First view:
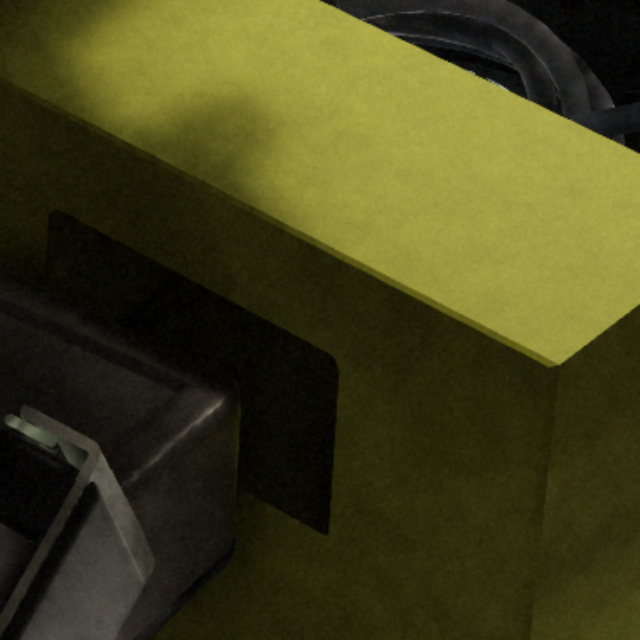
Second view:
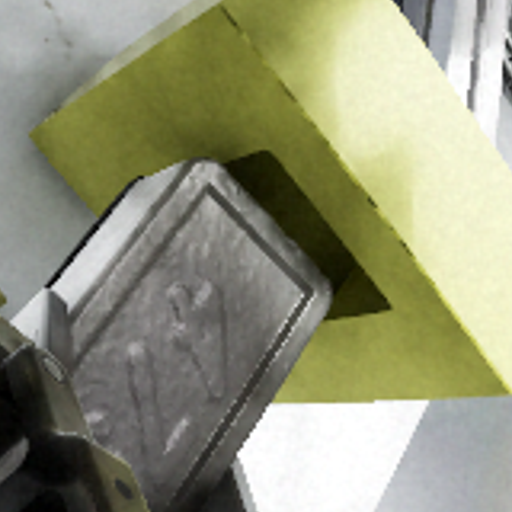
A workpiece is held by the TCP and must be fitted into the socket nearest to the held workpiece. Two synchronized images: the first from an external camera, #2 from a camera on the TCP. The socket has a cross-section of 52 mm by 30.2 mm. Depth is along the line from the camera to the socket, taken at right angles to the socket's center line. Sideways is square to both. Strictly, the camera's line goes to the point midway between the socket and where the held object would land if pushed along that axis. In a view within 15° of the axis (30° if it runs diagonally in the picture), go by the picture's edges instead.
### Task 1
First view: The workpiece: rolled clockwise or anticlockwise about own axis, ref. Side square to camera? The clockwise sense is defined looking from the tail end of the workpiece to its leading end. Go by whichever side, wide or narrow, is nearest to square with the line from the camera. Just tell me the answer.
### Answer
anticlockwise

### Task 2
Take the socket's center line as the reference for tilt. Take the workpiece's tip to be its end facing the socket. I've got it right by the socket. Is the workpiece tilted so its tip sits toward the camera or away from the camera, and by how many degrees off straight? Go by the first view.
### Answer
Tip away from the camera, 2°

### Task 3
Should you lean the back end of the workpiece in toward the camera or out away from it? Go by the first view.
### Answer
away

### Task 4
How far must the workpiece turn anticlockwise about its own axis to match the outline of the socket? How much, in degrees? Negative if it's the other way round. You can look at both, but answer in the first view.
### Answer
0

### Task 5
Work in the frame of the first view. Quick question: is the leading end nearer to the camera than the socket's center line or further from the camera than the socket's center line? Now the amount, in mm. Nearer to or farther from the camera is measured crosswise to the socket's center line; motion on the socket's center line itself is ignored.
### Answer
12 mm further

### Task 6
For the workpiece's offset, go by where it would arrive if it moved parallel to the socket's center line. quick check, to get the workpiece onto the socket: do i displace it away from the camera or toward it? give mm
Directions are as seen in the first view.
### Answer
toward the camera, 12 mm
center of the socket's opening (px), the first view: (184, 368)
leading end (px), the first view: (106, 389)
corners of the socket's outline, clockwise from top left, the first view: (43, 201), (341, 359), (328, 537), (38, 375)
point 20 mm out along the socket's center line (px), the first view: (87, 435)
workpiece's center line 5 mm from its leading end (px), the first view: (84, 407)
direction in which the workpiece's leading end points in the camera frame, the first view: [0.59, -0.48, 0.65]
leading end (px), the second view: (240, 225)
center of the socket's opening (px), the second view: (292, 241)
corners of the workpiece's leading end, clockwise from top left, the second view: (149, 173), (211, 146), (336, 278), (265, 290)
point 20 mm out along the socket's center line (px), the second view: (248, 299)
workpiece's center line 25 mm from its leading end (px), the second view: (186, 303)
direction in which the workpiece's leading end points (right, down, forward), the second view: [0.52, -0.69, 0.51]
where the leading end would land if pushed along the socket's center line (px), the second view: (249, 214)
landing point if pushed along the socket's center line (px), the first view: (124, 376)
